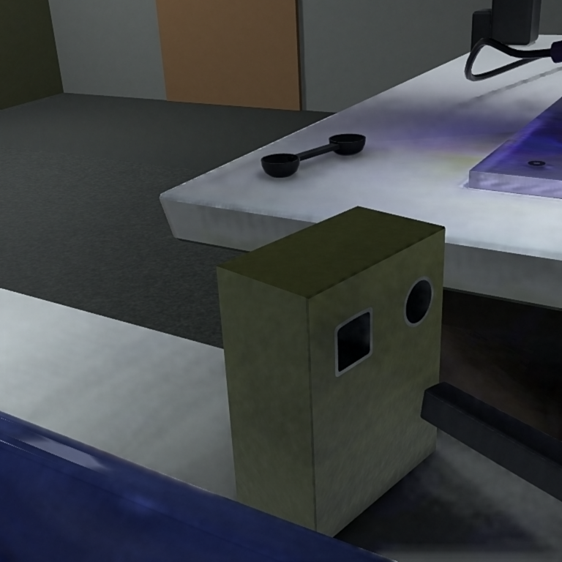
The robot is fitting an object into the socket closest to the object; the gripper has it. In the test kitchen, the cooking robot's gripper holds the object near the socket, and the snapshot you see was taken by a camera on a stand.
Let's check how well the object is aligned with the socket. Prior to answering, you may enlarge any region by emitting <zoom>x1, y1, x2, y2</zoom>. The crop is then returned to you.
<zoom>262, 262, 562, 562</zoom>
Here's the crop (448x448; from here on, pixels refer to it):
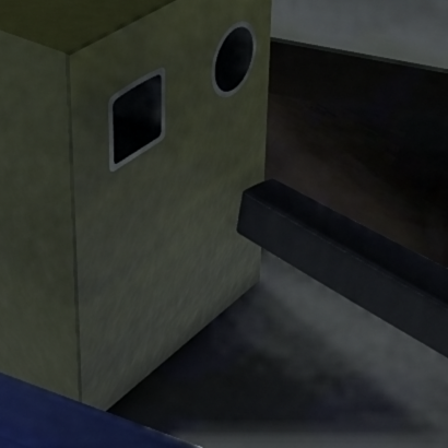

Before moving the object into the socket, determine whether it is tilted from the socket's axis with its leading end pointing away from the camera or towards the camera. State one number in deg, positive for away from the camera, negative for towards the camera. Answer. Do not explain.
3

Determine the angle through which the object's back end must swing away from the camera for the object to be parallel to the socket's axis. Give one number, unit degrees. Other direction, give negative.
3

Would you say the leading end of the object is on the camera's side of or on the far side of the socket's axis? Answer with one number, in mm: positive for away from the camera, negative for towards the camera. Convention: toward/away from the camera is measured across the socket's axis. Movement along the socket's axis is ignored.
5.5

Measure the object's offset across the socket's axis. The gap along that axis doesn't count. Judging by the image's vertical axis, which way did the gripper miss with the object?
Down

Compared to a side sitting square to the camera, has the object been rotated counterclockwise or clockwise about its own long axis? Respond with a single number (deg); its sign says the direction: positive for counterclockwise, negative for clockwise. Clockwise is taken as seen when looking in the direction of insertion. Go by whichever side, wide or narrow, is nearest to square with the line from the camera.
34

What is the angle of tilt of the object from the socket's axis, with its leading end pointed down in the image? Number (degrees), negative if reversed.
-6

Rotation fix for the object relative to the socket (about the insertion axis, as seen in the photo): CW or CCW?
CCW

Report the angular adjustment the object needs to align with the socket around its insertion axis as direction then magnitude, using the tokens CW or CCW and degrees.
CCW 7
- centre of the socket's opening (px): [137, 118]
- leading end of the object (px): [253, 203]
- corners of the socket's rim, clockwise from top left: [112, 99], [161, 71], [161, 135], [113, 166]
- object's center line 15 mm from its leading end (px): [327, 244]
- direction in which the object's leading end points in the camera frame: [-0.65, -0.33, 0.68]
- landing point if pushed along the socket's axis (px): [140, 157]
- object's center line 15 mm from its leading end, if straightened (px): [332, 236]
